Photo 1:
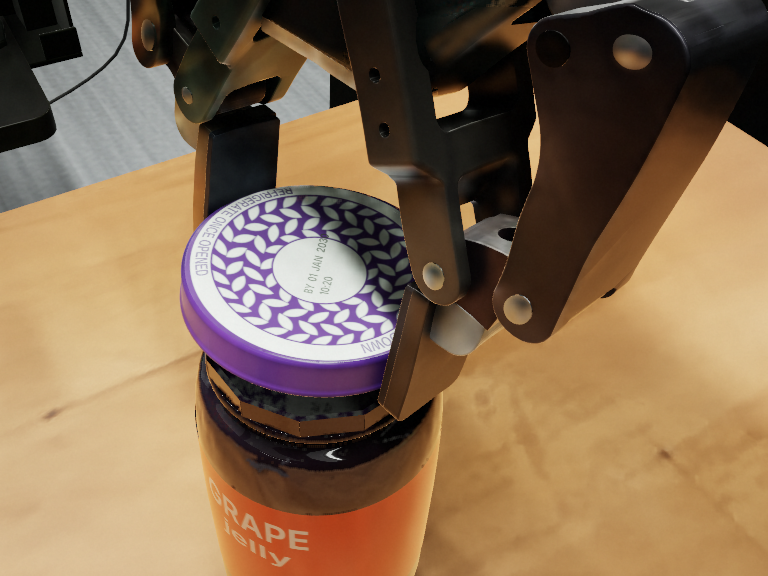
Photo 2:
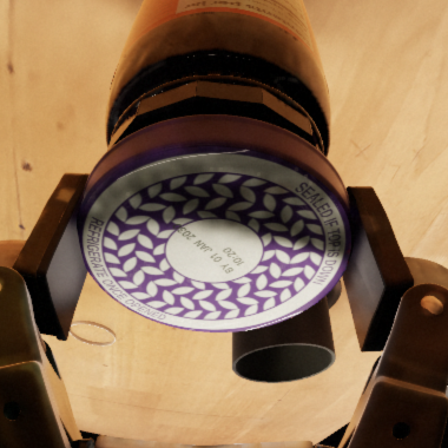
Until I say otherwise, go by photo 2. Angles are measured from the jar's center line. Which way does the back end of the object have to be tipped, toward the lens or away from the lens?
Away from the lens
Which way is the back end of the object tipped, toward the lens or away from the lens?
Toward the lens
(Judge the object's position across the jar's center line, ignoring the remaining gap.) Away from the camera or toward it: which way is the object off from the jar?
away
